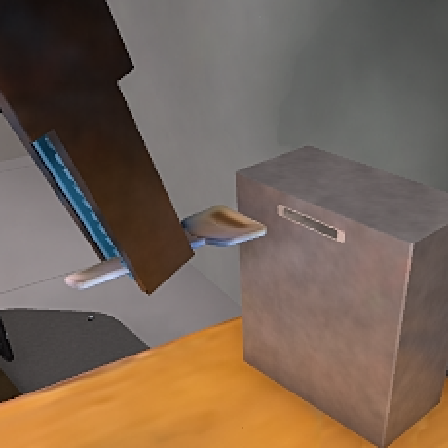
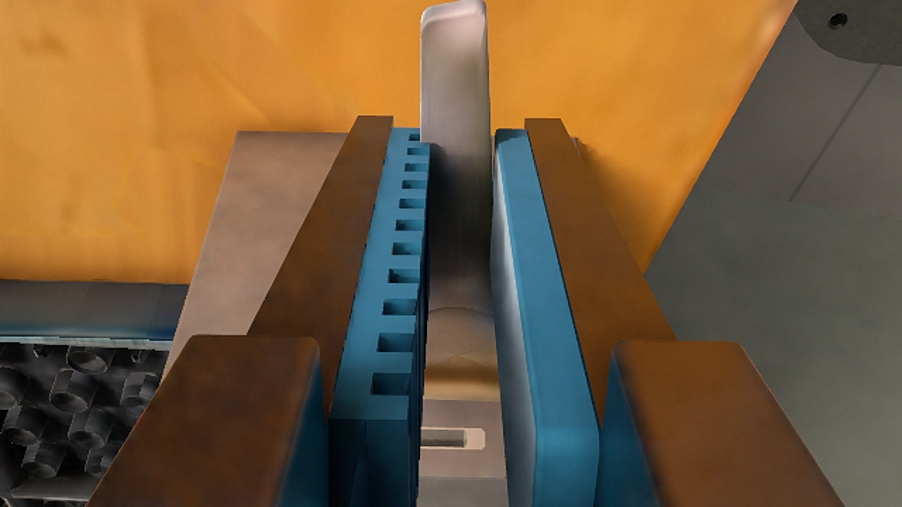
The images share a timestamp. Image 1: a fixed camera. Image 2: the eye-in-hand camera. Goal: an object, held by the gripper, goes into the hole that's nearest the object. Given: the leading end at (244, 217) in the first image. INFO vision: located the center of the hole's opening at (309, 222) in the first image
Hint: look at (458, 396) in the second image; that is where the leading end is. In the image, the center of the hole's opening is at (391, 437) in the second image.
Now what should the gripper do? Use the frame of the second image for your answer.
Swing the object's back end 2 degrees farther from the camera, pivoting on its leading end. Shift the object 9.7 mm left and 5.4 mm farther from the camera. Then guide it straight in.
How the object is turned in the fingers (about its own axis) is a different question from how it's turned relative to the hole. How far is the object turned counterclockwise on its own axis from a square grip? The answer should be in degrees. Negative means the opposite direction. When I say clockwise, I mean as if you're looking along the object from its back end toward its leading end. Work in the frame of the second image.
0
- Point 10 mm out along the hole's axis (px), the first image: (287, 233)
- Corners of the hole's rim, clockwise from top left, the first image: (283, 207), (338, 230), (337, 239), (283, 216)
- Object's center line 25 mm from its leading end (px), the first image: (179, 241)
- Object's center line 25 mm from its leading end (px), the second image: (459, 277)
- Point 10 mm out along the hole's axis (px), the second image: (389, 400)
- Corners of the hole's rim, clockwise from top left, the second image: (317, 427), (467, 430), (467, 447), (315, 444)
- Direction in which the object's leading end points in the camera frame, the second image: [0.00, 0.66, 0.75]
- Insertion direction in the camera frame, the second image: [-0.01, 0.69, 0.72]
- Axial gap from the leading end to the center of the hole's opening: 18.6 mm
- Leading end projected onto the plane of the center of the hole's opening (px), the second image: (456, 466)
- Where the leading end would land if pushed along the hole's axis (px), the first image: (287, 199)
